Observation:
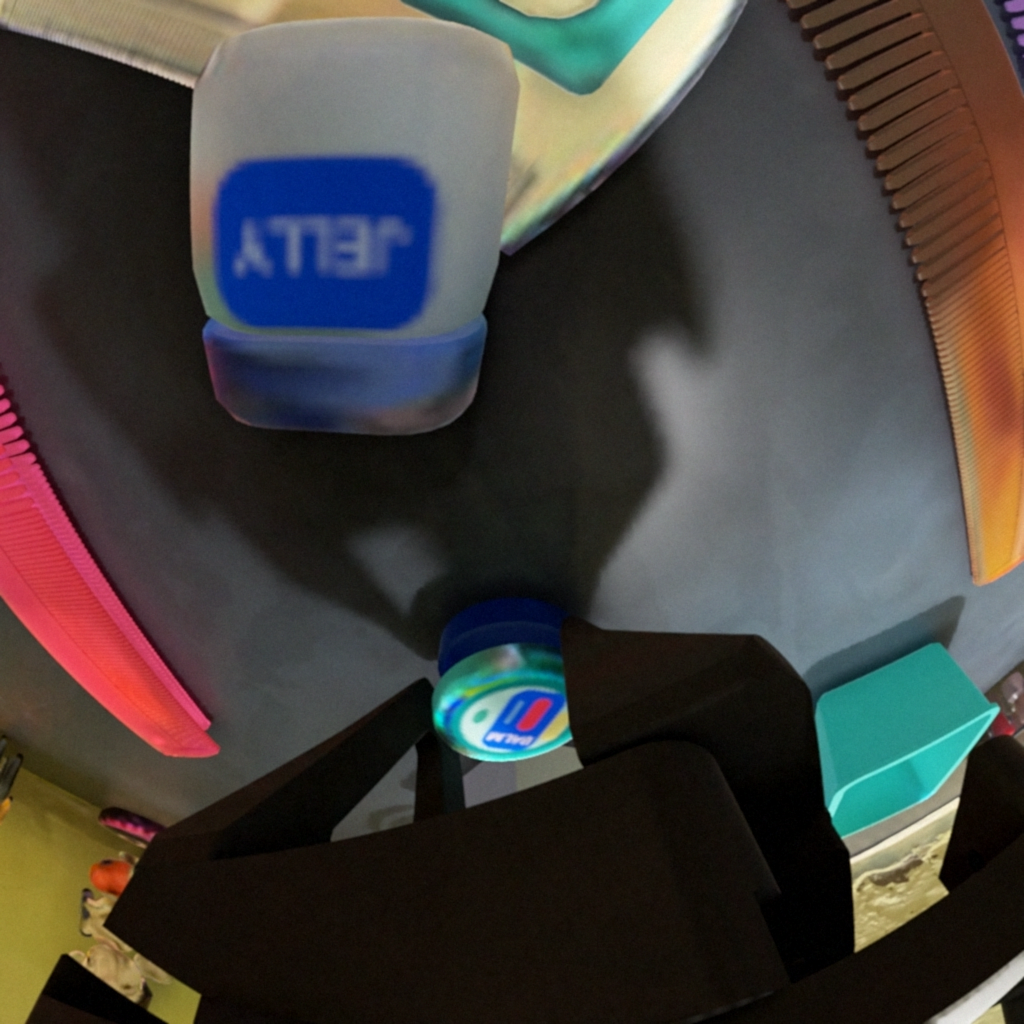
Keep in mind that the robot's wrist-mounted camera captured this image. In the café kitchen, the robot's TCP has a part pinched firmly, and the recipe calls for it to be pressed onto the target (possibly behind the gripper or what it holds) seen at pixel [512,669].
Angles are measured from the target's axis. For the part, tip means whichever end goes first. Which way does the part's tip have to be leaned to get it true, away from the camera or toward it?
Toward
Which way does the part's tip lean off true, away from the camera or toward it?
Away
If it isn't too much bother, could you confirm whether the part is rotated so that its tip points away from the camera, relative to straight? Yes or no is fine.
Yes
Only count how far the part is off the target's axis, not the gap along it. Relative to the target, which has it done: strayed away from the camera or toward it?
away
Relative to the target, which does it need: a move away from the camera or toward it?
toward
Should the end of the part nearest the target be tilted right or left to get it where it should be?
right
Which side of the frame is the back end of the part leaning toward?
Right
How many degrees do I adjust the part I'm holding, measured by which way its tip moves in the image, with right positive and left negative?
6.7°
